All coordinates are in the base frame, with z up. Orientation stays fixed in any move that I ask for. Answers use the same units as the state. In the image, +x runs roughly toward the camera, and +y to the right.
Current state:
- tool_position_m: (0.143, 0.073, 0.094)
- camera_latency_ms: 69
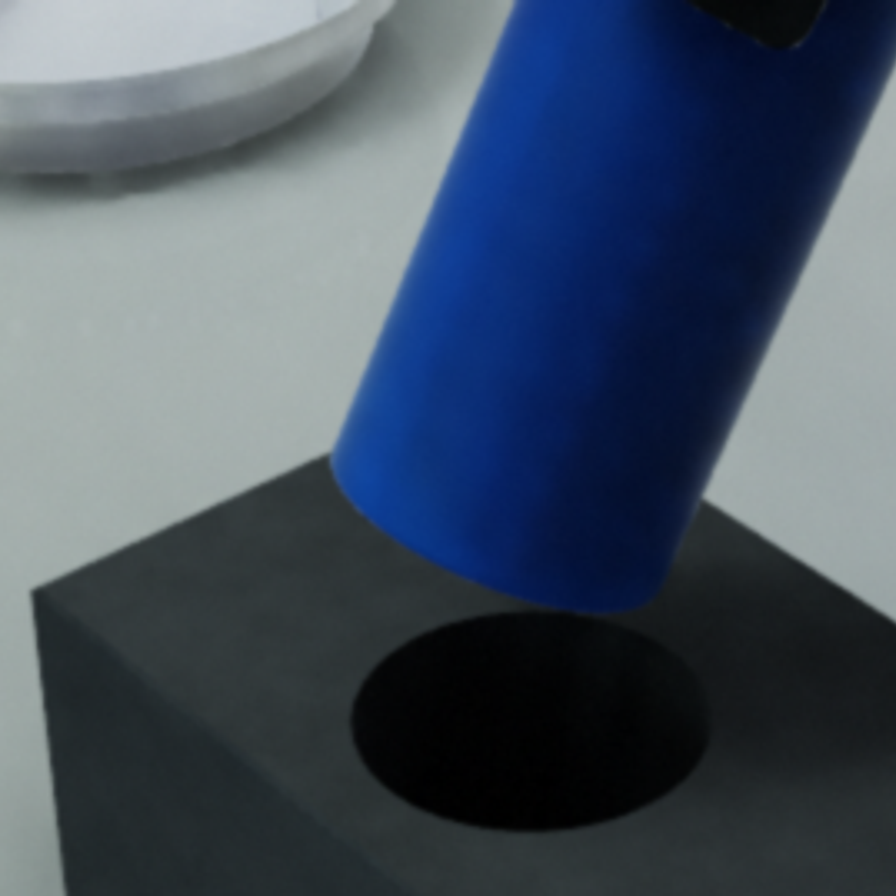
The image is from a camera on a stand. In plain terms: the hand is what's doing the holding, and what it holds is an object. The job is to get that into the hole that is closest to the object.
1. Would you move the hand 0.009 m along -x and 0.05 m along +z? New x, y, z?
(0.134, 0.073, 0.144)
